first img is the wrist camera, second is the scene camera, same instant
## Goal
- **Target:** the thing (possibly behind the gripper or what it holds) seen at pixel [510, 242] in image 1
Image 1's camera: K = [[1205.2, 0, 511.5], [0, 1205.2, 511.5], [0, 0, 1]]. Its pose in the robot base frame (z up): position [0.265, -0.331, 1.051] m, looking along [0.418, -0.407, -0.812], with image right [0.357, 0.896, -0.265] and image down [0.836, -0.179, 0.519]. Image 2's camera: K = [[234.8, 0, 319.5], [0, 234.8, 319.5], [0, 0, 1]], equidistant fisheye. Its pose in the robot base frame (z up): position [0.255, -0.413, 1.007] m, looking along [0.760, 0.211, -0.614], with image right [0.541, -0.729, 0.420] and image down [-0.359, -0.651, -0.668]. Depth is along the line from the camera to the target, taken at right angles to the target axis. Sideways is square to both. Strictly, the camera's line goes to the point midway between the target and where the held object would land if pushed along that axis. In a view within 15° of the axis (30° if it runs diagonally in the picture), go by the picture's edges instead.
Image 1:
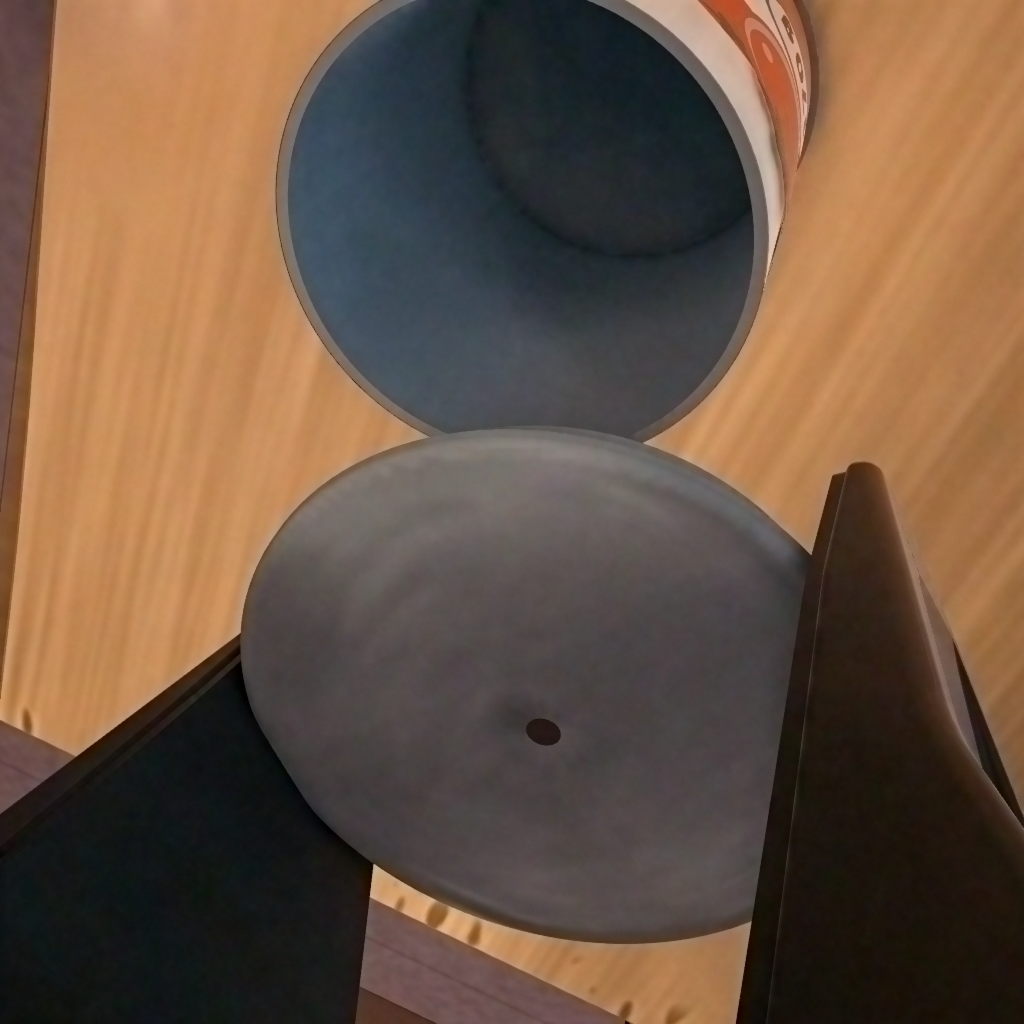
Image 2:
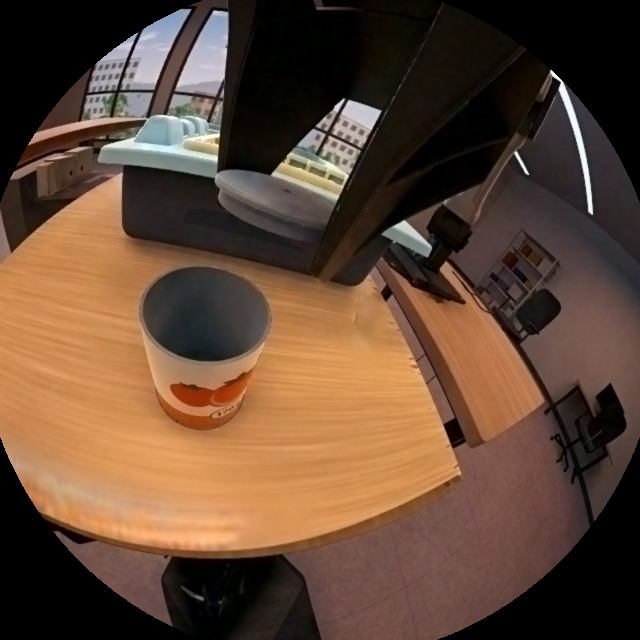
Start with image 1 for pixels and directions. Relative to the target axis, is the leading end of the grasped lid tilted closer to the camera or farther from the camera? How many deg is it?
0°
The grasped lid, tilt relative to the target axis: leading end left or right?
Left
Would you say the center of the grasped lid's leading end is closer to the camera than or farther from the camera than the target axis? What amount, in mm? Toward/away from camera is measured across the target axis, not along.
Farther, 14.7 mm
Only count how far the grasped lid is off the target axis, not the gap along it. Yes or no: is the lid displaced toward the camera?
No
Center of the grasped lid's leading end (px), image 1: (564, 664)
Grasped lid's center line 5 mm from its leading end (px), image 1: (550, 709)
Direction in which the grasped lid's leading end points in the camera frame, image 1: [0.24, -0.54, 0.81]
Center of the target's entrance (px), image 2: (206, 305)
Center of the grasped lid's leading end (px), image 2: (279, 211)
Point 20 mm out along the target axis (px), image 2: (215, 252)
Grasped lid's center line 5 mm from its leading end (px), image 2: (285, 198)
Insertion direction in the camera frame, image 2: [-0.42, 0.67, 0.61]
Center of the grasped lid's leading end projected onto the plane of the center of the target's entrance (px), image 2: (254, 279)
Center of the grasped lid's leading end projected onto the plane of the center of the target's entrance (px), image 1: (635, 472)
